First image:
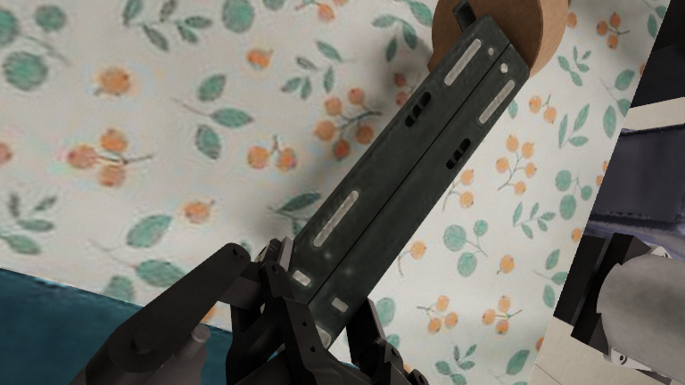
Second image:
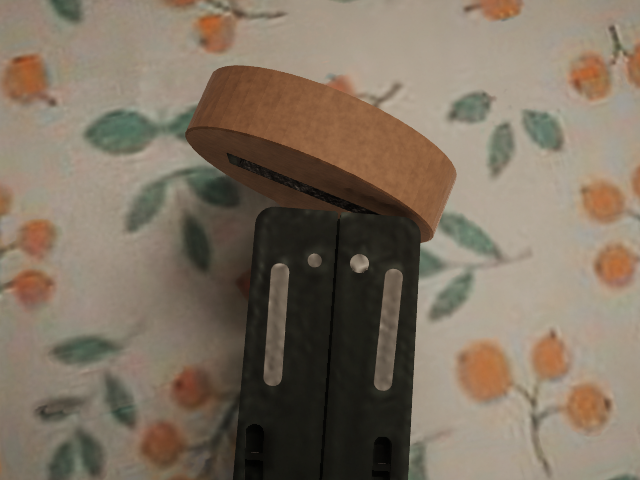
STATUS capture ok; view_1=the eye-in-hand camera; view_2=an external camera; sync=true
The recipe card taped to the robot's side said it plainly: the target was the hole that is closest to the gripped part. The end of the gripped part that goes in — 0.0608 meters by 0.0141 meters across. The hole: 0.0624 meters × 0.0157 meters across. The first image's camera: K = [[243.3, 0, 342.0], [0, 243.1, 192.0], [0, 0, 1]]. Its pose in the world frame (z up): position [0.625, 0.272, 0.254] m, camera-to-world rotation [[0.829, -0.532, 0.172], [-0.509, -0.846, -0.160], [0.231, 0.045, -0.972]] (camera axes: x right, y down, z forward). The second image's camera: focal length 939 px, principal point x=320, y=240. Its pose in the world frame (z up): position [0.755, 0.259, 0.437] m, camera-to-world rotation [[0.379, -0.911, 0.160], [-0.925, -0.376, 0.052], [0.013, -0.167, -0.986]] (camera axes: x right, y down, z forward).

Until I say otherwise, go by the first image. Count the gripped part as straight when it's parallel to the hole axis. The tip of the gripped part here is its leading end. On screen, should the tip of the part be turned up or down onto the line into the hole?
down
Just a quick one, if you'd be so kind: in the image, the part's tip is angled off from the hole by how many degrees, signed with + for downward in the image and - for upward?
-18°
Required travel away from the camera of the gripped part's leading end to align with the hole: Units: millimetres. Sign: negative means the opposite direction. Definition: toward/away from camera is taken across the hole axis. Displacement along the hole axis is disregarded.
+29
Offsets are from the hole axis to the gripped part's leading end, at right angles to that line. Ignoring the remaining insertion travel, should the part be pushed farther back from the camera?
Yes.
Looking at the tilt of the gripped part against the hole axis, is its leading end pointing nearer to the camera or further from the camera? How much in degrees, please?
2° further
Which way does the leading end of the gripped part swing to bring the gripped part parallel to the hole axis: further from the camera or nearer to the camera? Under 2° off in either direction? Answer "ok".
Nearer
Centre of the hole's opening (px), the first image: x=476, y=41
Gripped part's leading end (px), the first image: x=502, y=47
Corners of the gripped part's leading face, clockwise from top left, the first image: x=474, y=24, x=488, y=12, x=530, y=69, x=514, y=77
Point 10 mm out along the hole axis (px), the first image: x=467, y=46
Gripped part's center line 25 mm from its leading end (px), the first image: x=484, y=69
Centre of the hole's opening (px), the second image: x=307, y=189
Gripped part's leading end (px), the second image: x=338, y=215
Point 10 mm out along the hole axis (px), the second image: x=298, y=212
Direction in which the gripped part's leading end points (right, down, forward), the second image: [0.07, -0.98, 0.19]
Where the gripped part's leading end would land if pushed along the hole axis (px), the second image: x=348, y=190
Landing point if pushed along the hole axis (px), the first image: x=511, y=41
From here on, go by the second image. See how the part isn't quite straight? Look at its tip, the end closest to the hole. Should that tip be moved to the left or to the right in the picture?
Right
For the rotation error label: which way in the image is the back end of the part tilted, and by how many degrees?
Right, 18°
